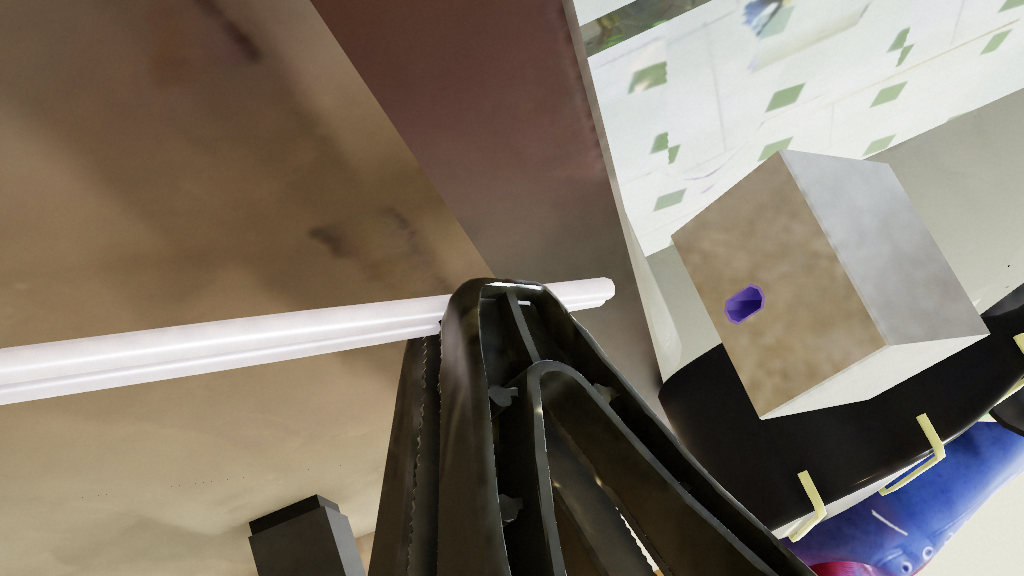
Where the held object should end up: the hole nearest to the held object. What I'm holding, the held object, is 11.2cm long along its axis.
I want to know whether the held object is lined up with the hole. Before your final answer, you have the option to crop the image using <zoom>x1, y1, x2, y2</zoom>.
<zoom>500, 100, 820, 420</zoom>
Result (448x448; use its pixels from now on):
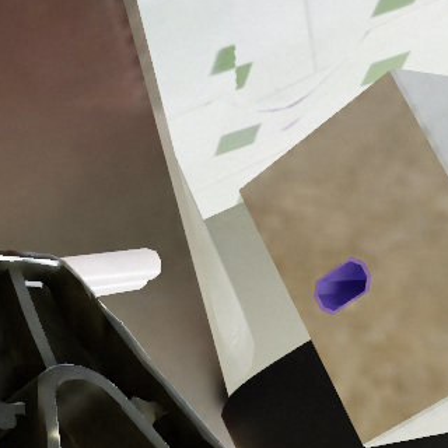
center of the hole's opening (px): [341, 285]
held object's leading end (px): [143, 268]
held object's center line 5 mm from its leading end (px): [111, 273]
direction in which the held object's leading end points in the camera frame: [0.70, -0.09, 0.71]
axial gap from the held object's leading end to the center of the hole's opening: 32 mm
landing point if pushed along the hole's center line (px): [327, 263]
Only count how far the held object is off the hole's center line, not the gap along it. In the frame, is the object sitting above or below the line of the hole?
Above
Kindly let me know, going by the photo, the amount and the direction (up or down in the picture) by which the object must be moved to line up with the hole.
Down, 3 mm
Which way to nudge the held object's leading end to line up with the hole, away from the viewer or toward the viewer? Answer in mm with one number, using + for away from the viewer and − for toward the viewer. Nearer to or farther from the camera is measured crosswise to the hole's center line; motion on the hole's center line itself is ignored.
-2
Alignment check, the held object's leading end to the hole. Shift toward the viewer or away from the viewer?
toward
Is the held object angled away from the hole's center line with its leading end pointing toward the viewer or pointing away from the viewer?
away
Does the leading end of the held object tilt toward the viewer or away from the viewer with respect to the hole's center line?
away
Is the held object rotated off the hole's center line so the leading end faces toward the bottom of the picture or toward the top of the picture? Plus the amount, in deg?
up, 4°
